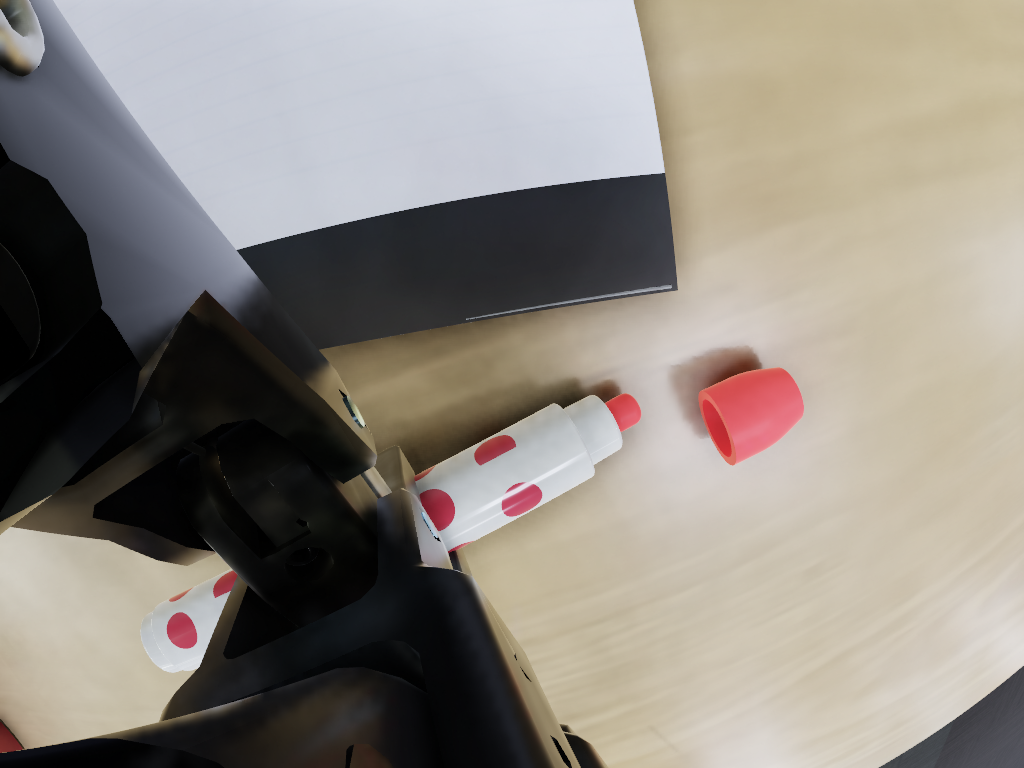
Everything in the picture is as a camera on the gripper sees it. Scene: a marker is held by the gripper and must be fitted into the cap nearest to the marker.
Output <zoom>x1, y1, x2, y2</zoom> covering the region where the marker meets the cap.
<zoom>420, 170, 790, 540</zoom>
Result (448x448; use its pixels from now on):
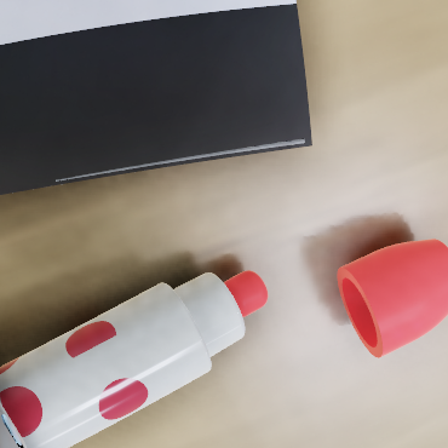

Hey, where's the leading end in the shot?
x=261, y=284

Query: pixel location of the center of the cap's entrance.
x=359, y=312

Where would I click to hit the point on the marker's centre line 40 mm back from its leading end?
x=53, y=397

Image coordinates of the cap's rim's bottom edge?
x=374, y=348

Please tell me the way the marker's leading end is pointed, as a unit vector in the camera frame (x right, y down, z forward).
[0.88, -0.46, 0.13]

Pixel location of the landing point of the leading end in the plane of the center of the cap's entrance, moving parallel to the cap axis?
x=333, y=251

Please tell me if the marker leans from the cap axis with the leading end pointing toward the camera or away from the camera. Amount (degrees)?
away, 10°

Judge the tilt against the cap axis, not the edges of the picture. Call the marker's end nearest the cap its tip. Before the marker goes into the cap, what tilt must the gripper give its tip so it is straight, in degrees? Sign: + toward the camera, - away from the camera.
+10°

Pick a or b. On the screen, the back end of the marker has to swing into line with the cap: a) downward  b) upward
b

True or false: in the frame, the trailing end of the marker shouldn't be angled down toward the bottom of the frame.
True

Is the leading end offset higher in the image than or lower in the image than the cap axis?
higher

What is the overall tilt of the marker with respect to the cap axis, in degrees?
12°
